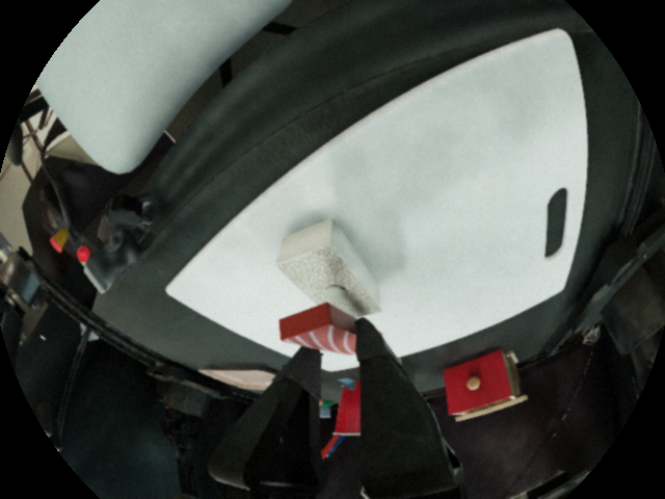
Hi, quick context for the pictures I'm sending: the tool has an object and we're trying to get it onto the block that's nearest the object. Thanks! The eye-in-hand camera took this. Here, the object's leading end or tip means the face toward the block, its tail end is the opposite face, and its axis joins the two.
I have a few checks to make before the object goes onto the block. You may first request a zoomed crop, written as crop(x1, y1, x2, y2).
crop(250, 230, 420, 400)
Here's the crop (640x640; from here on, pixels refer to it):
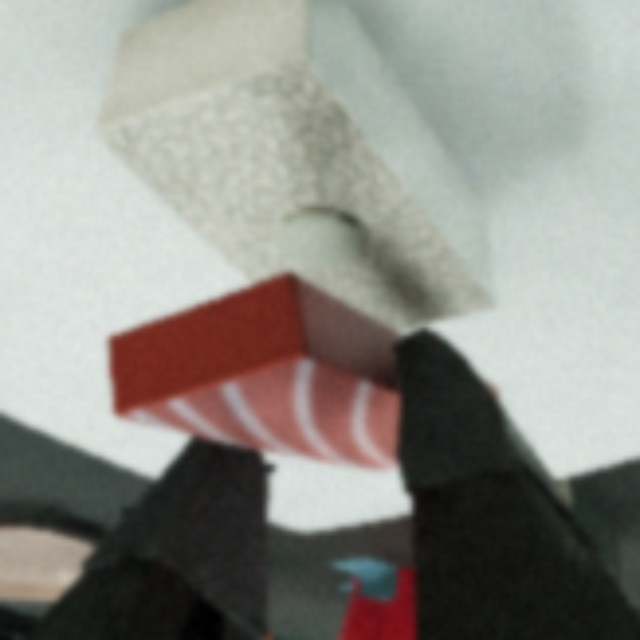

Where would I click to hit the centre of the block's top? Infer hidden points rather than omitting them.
(318, 243)

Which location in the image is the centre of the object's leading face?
(342, 369)

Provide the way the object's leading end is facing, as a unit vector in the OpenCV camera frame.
[-0.18, -0.79, 0.58]

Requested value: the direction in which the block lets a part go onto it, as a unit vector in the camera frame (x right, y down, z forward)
[0.02, -0.71, 0.70]

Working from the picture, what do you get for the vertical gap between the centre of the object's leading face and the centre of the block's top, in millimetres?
22 mm

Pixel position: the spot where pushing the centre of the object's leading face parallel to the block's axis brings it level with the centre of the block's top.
(342, 245)

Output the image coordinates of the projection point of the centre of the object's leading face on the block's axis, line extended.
(315, 368)

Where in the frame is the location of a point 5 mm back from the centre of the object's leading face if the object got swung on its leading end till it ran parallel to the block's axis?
(342, 401)

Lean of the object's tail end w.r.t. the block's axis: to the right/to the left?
right

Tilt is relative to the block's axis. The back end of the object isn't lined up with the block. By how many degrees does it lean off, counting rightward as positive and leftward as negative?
+12°

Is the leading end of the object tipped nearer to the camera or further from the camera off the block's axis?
nearer

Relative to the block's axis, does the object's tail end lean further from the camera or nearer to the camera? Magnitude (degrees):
further, 9 degrees

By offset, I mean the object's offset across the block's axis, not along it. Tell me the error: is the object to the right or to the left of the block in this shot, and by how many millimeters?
To the right, 4 millimeters
